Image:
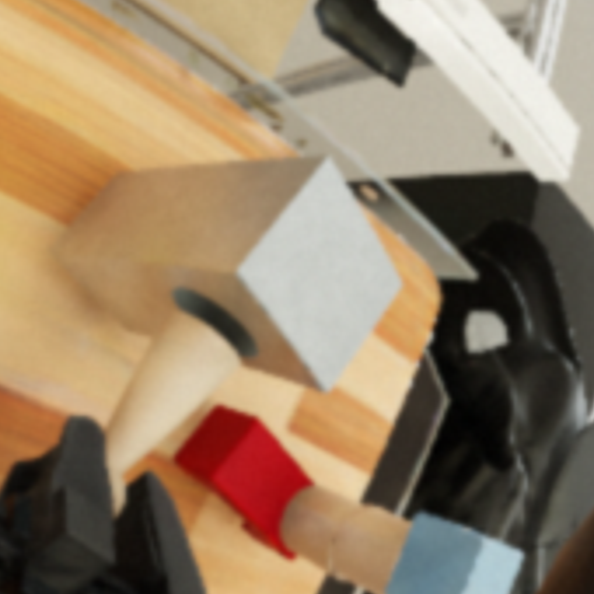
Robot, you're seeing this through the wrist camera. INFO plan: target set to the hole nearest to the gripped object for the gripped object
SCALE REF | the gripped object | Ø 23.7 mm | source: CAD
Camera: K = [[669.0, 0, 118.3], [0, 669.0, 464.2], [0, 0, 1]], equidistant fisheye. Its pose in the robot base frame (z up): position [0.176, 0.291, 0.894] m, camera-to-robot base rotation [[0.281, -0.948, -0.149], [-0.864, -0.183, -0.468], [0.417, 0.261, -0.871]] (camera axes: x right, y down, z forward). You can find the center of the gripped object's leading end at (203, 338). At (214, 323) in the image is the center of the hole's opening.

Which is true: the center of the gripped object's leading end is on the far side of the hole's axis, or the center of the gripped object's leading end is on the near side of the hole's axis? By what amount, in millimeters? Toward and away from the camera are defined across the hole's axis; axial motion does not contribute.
Unclear from this view: somewhere between 3.0 mm to the near side and 10.0 mm to the far side. A closer look or another angle would help.

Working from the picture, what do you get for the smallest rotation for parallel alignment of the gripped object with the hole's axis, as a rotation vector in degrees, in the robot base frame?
[0, 0, -1]

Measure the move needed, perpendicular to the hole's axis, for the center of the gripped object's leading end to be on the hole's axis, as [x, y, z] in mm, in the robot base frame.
[0.5, 1.2, 2.0]
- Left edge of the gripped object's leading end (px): (168, 311)
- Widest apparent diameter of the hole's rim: 106 px
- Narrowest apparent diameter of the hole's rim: 32 px
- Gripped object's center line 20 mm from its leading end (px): (158, 397)
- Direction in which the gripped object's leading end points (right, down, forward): [0.61, -0.79, 0.05]
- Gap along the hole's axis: 4.3 mm
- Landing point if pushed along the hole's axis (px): (213, 326)
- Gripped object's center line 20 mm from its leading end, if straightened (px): (158, 397)
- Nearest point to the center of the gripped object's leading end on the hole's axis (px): (204, 335)
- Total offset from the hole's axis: 2.4 mm
